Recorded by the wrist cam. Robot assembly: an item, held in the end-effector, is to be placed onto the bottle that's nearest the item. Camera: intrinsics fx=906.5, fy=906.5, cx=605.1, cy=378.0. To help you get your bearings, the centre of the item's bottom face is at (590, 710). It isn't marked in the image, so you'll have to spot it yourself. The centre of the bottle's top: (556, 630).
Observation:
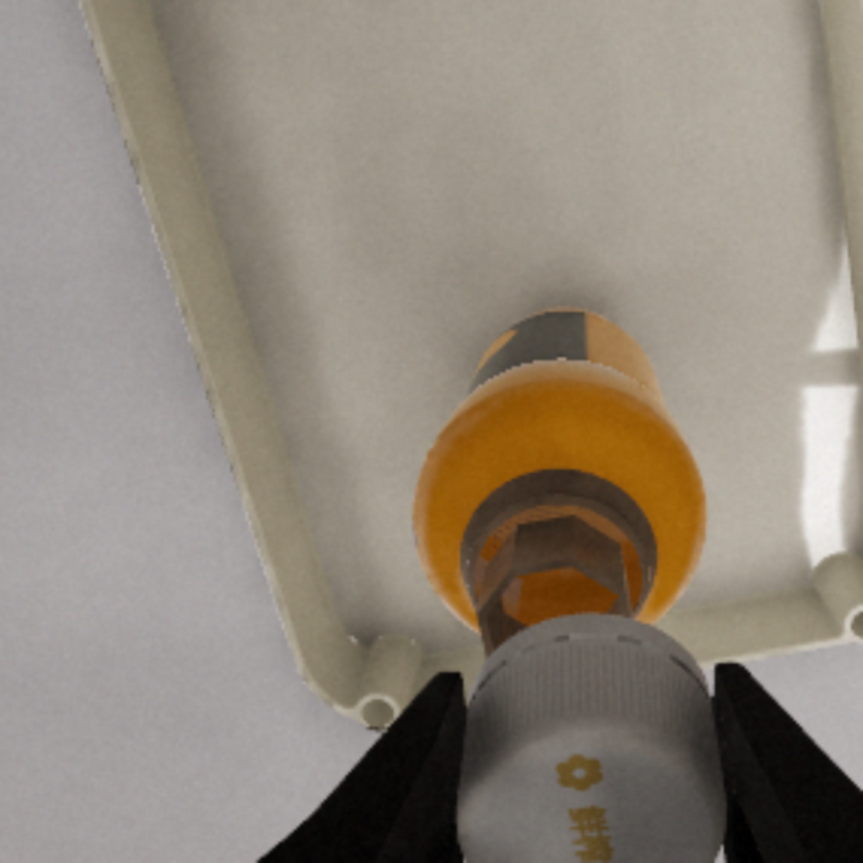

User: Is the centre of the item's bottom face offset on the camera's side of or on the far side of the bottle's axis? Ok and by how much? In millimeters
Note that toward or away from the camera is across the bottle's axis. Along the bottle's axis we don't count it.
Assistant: Camera's side, 6 mm
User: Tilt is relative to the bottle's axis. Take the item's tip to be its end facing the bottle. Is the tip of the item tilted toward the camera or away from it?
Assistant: toward
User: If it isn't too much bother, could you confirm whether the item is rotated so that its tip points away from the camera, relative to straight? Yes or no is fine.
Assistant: No
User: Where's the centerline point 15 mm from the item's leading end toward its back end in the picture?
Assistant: (591, 806)
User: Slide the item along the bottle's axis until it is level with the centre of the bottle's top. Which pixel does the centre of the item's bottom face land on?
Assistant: (587, 599)
